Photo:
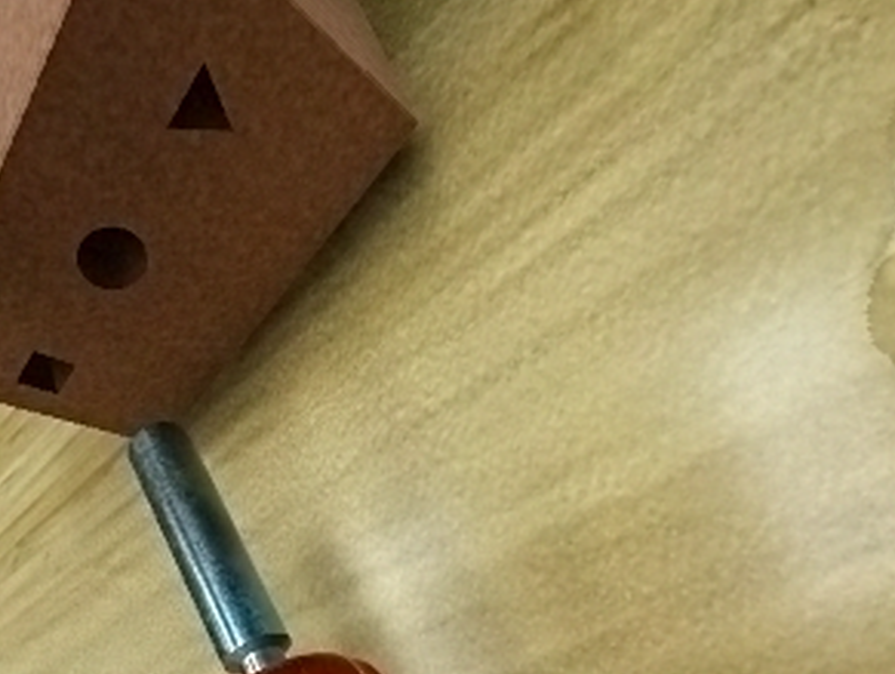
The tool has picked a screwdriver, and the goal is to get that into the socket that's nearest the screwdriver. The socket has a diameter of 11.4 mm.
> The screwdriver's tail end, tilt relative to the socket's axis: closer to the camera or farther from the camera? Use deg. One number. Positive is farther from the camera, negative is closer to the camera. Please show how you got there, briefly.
Leading end at (158, 445)
30 mm back along its center line: (231, 597)
If it were straight, that would be at (214, 612)
The difference has a component of 7.9 px closer to the camera
At about 2.92 px/mm, that's 7.9 / 2.92 = 2.7 mm
Its tail end leans asin(2.7 / 30) = 5° that way, so its leading end points farther from the camera
Final answer: -5
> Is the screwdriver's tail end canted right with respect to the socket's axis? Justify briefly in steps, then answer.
Leading end at (158, 445)
30 mm back along its center line: (231, 597)
If it were straight, that would be at (214, 612)
The difference has a component of 20.6 px right
At about 6.9 px/mm, that's 20.6 / 6.9 = 3.0 mm
Its tail end leans asin(3.0 / 30) = 6° that way, so its leading end points left
Final answer: Yes
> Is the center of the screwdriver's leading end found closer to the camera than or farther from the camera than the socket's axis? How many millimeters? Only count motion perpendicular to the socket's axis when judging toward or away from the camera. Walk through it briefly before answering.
Leading end at (158, 445), socket at (113, 259)
Gap along the axis ≈ 33.9 mm
Pushed straight in, it lands at (104, 279)
Its miss has a component of 17.6 px farther from the camera
Scale that way ≈ 5.43 px/mm
Offset = 17.6 / 5.43 = 3.2 mm
Final answer: Farther, 3.2 mm
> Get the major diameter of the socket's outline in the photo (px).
71 px
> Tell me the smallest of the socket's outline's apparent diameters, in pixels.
62 px
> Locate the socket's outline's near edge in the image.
(102, 227)
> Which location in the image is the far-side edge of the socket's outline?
(122, 288)
